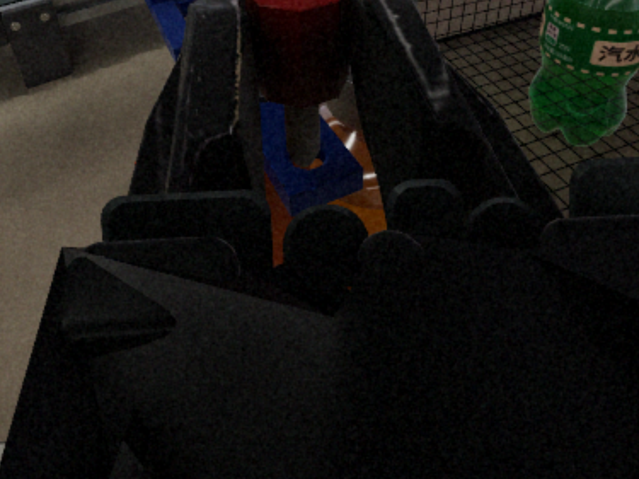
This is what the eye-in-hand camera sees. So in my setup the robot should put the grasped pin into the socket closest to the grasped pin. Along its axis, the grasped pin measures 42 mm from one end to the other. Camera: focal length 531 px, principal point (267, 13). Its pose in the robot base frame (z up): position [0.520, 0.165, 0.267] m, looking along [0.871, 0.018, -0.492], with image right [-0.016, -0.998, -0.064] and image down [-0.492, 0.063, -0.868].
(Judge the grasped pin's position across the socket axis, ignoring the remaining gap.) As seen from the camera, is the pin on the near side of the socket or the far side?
near
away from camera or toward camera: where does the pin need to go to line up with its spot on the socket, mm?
away from camera, 7.5 mm
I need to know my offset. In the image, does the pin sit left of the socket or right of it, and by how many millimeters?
Left of it, 0.8 mm
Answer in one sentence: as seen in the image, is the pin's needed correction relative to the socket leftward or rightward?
Its needed correction is rightward.
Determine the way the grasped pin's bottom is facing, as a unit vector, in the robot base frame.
[0.01, 0.00, -1.00]
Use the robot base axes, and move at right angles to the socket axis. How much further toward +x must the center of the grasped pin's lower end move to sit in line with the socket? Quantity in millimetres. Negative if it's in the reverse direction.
+7.5
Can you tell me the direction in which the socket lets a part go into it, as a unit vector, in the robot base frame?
[0.00, 0.00, -1.00]
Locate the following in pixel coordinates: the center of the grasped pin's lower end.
(303, 160)
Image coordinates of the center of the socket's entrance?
(307, 152)
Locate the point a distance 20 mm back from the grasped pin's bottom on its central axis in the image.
(300, 85)
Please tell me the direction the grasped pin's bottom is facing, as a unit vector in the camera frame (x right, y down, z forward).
[0.06, 0.86, 0.50]
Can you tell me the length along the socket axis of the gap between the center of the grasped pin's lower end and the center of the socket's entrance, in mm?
5.1
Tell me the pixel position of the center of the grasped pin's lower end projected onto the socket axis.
(306, 135)
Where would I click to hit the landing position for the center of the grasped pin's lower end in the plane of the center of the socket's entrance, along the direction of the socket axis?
(304, 177)
